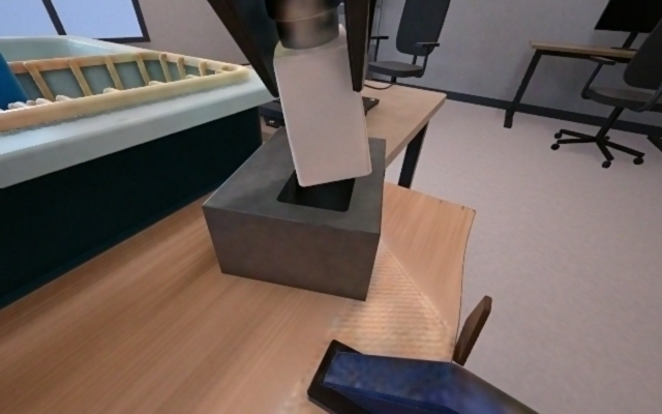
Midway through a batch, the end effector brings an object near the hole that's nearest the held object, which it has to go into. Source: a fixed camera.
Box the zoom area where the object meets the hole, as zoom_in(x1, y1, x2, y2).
zoom_in(170, 0, 500, 330)
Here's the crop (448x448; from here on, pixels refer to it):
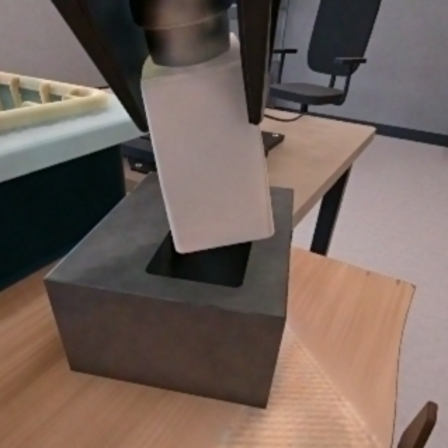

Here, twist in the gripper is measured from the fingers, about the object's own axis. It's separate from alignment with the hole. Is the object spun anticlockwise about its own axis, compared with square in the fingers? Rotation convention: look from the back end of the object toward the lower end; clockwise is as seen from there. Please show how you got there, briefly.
Across its lower end, its midline runs from (175, 224) to (266, 208)
Square in the fingers, that would run from (176, 217) to (266, 215)
So it's rolled about 14° anticlockwise
=> yes

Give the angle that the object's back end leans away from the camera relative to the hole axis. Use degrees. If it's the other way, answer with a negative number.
-11

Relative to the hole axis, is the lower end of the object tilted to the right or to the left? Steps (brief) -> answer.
Lower end at (220, 216)
50 mm back along its center line: (195, 76)
If it were straight, that would be at (229, 66)
The difference has a component of 33.4 px to the left
At about 3.42 px/mm, that's 33.4 / 3.42 = 9.8 mm
Its back end leans asin(9.8 / 50) = 11° that way, so its lower end points to the right
=> right

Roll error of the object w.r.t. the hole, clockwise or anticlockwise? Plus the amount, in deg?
17° anticlockwise

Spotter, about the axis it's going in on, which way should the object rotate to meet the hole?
Clockwise
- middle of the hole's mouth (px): (202, 254)
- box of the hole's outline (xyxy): [142, 226, 253, 288]
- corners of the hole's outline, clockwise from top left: (172, 226), (253, 238), (241, 288), (142, 273)
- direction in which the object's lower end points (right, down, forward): [0.15, 0.66, 0.73]
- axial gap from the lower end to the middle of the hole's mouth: 16.4 mm
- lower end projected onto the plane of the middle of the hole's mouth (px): (218, 252)
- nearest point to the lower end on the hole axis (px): (203, 218)
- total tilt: 16°
